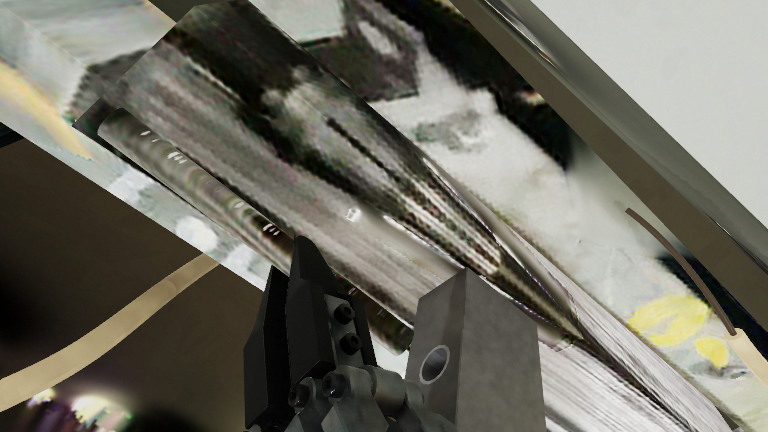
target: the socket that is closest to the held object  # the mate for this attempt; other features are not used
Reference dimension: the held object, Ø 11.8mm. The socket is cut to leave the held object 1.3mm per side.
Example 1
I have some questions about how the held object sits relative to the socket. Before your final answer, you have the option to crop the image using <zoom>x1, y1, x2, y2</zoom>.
<zoom>340, 280, 460, 400</zoom>
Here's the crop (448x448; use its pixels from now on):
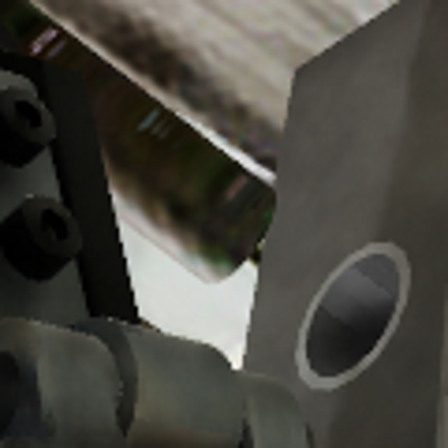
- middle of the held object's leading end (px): [237, 234]
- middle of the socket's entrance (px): [352, 314]
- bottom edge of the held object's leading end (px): [203, 283]
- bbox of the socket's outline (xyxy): [304, 253, 400, 377]
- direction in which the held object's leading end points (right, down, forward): [0.76, 0.62, 0.20]
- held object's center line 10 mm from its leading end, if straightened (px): [164, 181]
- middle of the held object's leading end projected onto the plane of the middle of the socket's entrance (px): [363, 324]

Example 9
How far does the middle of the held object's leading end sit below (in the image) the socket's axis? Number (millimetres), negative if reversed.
+0.2

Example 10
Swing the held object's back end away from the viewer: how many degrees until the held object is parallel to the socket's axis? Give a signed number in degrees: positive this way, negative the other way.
-3

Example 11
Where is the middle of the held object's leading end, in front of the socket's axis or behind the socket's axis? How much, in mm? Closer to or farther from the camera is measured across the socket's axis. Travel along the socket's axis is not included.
3.1 mm in front

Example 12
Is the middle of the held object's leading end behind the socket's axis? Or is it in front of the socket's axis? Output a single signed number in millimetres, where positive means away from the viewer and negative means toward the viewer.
-3.1

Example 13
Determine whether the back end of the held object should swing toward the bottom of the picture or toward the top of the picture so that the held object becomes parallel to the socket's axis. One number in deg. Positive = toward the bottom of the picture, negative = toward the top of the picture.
+1
